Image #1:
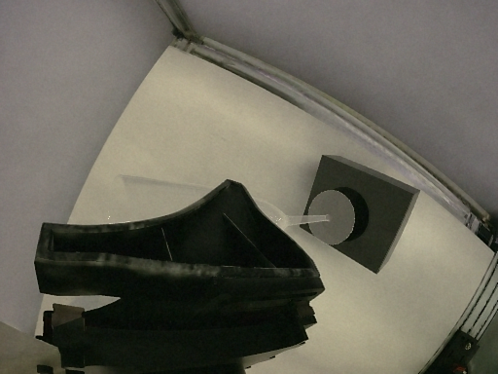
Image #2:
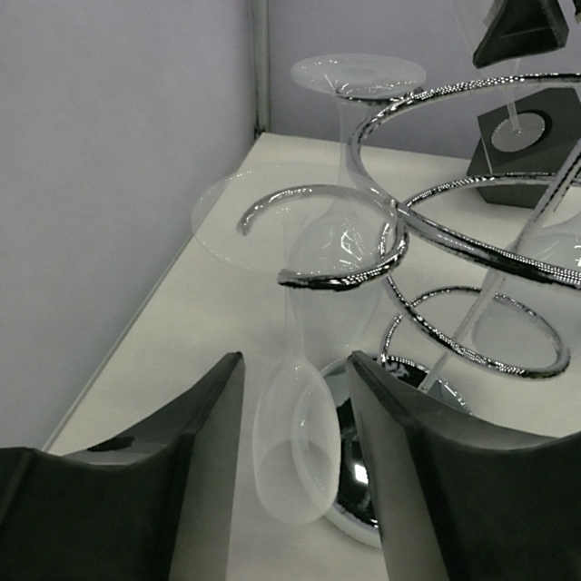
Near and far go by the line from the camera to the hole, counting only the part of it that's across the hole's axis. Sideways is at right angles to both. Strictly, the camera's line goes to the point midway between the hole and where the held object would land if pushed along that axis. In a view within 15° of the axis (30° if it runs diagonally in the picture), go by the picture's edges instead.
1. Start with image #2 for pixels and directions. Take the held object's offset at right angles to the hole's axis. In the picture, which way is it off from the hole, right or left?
left
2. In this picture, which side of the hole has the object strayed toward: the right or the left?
It has strayed toward the left.
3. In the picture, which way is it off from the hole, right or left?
left
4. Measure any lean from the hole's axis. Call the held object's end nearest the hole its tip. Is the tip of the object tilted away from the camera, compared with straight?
No
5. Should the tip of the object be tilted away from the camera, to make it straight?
Yes
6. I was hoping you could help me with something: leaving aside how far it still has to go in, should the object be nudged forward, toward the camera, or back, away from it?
back
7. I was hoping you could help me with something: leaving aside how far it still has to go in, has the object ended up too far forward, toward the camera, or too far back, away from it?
forward
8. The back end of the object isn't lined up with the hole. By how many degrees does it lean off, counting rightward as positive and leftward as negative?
-5°
